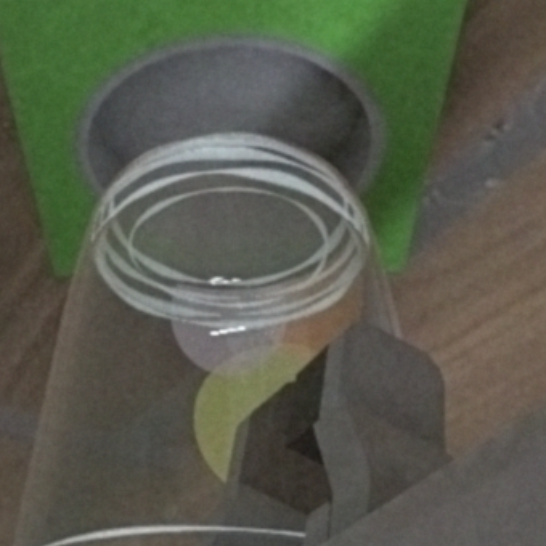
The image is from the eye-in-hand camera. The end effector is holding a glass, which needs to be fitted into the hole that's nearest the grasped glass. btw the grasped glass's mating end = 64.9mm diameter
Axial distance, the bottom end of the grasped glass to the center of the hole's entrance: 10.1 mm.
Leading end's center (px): (227, 210)
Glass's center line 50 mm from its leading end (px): (227, 404)
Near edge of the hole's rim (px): (225, 45)
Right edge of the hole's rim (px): (372, 148)
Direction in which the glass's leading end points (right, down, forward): [0.08, -0.78, 0.62]
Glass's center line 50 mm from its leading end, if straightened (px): (232, 403)
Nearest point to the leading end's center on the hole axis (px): (228, 186)
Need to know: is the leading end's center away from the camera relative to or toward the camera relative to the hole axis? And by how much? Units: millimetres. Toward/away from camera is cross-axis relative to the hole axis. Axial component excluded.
Away, 8.7 mm
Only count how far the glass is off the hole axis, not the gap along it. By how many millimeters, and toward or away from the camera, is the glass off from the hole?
8.7 mm away from the camera.
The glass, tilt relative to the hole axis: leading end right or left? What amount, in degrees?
Right, 1°
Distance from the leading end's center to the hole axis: 8.7 mm
